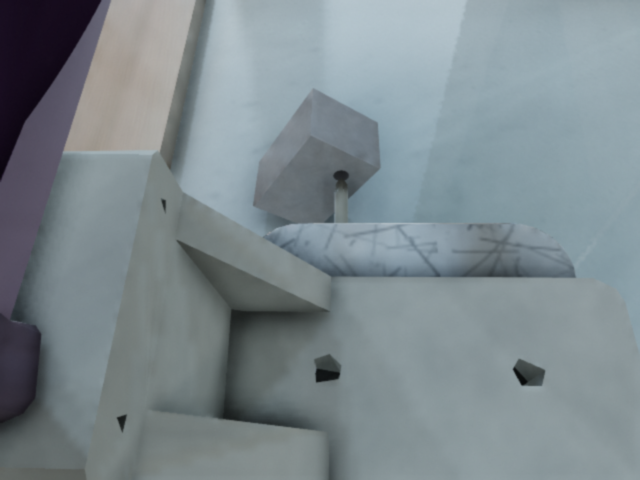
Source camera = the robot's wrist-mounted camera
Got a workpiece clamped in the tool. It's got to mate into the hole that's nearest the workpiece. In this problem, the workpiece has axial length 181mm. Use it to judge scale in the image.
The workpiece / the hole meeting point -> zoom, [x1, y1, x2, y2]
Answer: [300, 130, 400, 230]
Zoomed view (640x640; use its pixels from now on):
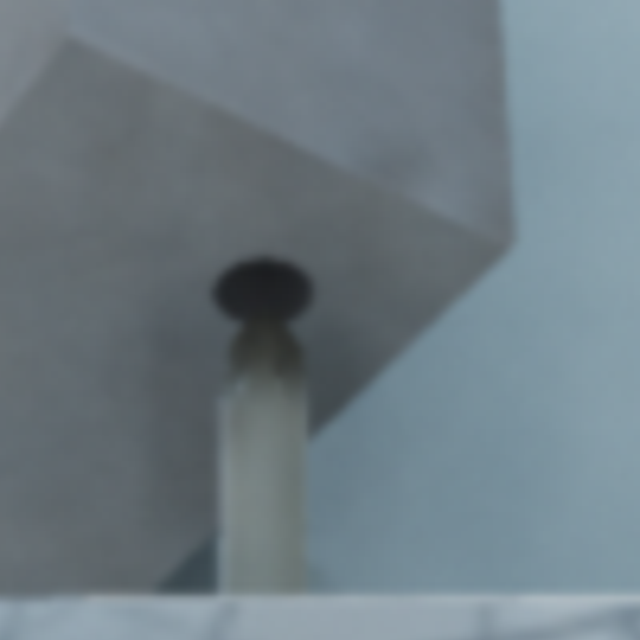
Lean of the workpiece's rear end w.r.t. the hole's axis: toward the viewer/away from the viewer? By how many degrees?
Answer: Away, 9.3 degrees
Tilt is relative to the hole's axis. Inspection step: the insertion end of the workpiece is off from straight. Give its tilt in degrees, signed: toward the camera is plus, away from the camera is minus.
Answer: 9.3°
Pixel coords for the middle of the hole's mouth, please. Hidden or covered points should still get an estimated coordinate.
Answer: [263, 292]
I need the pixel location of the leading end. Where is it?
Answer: [265, 314]
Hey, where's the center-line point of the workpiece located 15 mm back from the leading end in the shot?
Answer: [263, 523]
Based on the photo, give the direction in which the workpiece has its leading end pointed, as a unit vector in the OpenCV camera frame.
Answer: [0.03, -0.90, 0.44]
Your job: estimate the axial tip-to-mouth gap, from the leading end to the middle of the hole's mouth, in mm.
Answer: 2 mm
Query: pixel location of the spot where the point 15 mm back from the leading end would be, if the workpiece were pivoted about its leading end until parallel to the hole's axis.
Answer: [265, 500]
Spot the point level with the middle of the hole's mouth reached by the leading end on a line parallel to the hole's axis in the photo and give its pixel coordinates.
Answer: [265, 289]
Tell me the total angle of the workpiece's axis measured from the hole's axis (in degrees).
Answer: 9.3 degrees
